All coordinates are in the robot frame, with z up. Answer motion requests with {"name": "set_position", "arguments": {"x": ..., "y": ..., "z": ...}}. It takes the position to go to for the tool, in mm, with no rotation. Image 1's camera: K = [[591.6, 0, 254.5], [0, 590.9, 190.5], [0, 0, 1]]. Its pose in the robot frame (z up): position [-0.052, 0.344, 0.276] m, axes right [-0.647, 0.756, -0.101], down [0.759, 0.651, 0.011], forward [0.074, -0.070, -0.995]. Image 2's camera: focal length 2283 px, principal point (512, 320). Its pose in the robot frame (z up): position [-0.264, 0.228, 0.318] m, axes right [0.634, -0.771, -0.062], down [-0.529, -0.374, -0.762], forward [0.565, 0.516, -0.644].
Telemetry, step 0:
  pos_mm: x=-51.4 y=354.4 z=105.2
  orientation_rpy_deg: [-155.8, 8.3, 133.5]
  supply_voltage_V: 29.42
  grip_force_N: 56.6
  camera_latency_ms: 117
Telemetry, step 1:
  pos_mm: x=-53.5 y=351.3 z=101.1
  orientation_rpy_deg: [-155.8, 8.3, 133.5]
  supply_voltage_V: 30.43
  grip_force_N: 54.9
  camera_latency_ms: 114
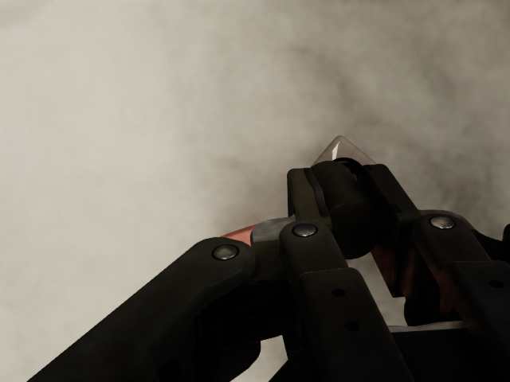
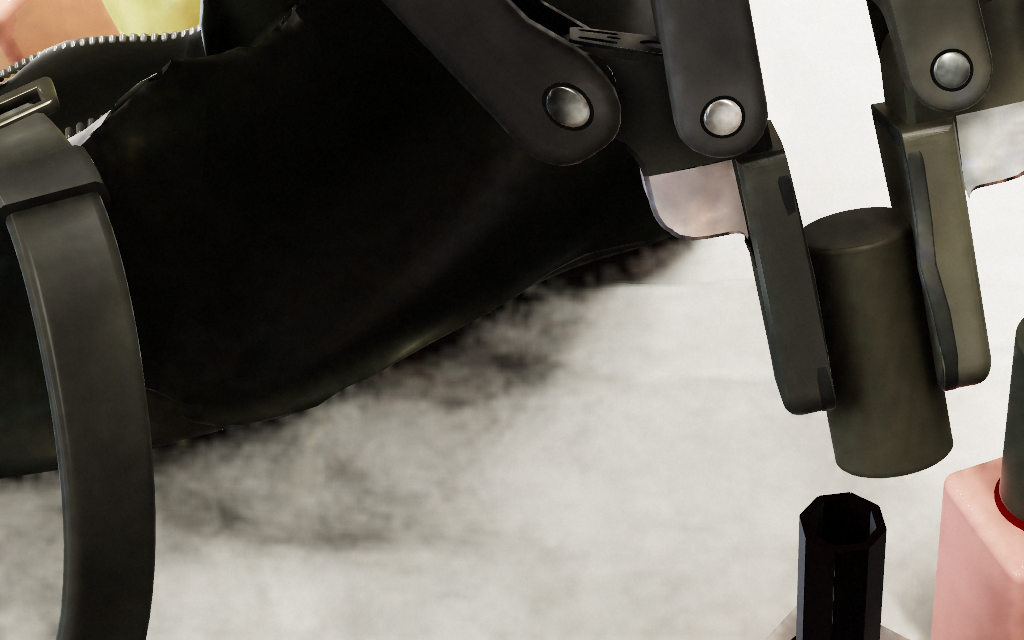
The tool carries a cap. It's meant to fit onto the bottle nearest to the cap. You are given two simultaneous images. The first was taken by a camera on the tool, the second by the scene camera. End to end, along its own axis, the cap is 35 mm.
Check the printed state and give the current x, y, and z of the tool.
x=-53.5 y=351.3 z=101.1
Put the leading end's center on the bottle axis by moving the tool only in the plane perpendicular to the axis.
{"name": "set_position", "arguments": {"x": -59.6, "y": 355.7, "z": 101.1}}
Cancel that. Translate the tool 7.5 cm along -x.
{"name": "set_position", "arguments": {"x": -128.5, "y": 351.3, "z": 101.1}}
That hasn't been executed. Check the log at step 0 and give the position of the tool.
x=-51.4 y=354.4 z=105.2
